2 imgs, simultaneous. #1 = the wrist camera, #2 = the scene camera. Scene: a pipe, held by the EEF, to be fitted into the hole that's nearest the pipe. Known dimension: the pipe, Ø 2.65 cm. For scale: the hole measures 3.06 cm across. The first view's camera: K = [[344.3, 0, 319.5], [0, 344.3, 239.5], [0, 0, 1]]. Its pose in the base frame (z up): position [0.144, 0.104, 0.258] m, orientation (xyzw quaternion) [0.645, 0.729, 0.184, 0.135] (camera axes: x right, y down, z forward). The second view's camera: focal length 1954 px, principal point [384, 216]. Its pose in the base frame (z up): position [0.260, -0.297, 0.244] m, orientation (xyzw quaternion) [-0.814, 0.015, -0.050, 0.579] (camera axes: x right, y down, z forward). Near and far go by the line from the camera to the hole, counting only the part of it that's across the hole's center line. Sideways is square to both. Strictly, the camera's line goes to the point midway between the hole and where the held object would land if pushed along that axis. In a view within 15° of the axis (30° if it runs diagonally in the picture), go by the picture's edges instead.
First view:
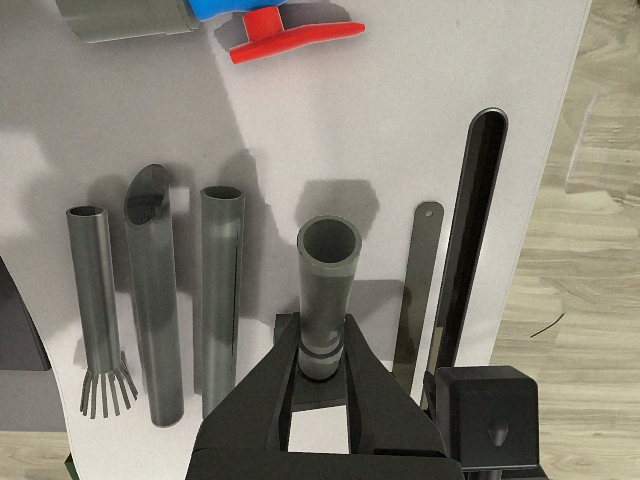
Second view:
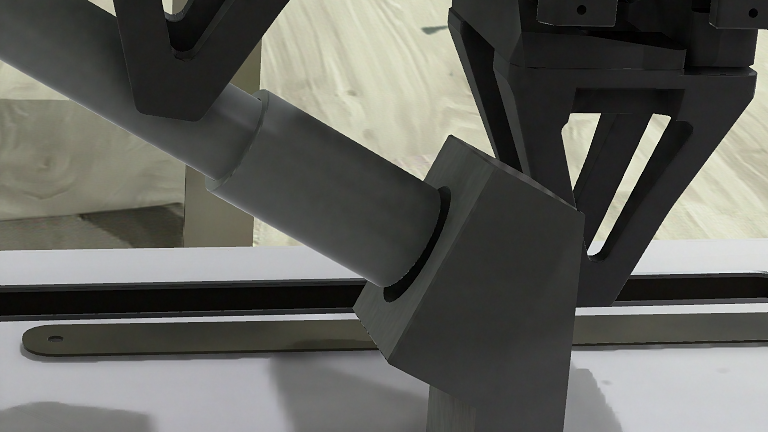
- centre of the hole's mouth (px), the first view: [317, 358]
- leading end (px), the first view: [318, 358]
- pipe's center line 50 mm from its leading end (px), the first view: [321, 332]
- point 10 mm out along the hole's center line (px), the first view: [319, 353]
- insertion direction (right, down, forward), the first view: [-0.13, 0.60, 0.79]
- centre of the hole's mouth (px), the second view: [416, 244]
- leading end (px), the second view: [407, 237]
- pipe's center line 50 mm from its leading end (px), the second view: [228, 135]
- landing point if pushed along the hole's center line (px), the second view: [417, 242]
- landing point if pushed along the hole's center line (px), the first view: [318, 359]

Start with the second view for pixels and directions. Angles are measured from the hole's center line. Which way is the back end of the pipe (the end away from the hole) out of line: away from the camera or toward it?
Toward it

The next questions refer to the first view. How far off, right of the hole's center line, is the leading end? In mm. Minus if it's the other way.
0.4

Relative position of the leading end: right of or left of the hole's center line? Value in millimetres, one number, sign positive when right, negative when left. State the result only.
0.4
